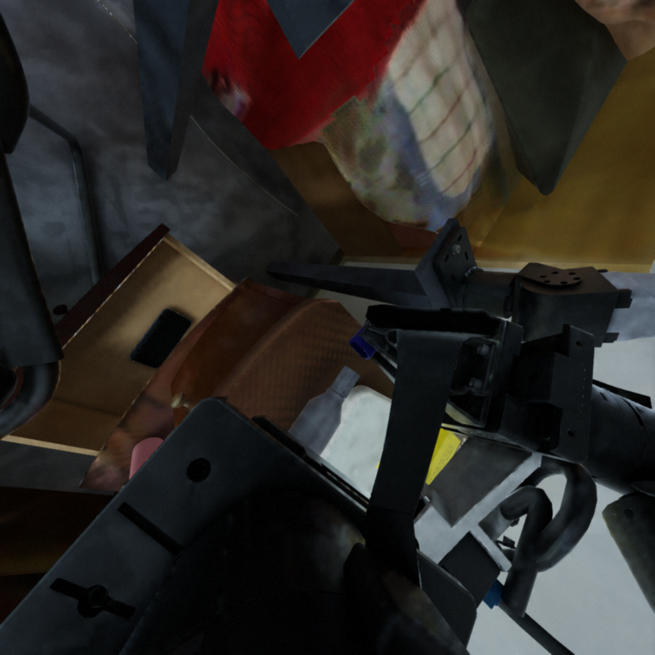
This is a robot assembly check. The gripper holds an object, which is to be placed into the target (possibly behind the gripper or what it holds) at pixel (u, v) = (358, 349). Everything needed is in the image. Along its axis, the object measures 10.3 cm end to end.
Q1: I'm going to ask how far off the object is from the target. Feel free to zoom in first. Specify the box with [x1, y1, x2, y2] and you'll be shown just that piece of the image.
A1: [290, 330, 400, 440]
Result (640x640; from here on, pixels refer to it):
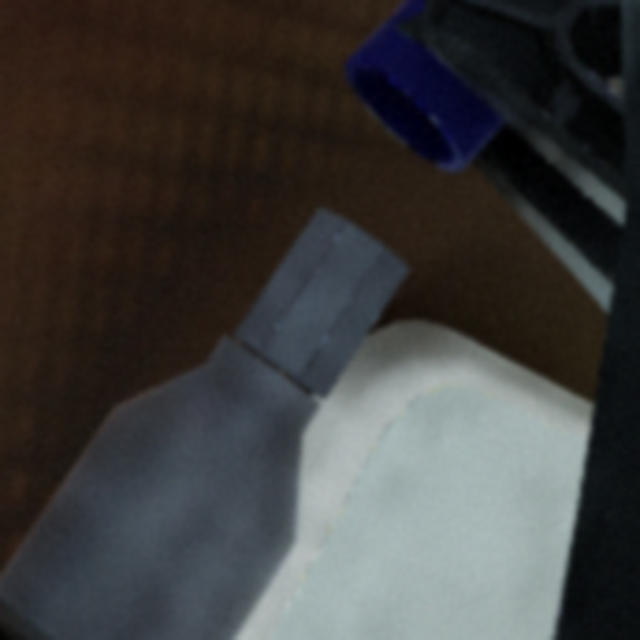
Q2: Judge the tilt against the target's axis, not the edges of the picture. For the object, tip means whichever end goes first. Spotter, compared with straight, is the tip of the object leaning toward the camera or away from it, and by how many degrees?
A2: Toward the camera, 3°
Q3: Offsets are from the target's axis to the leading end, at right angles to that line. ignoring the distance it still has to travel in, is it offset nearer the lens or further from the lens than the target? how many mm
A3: further from the lens, 14 mm
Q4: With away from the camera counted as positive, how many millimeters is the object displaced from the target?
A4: 14 mm
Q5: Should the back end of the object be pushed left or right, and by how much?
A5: Left, 9°
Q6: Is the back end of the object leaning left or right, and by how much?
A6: Right, 9°
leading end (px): (363,240)
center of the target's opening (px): (402,115)
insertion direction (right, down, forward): [0.70, -0.68, 0.25]
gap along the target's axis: 11 mm
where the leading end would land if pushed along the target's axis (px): (422,176)
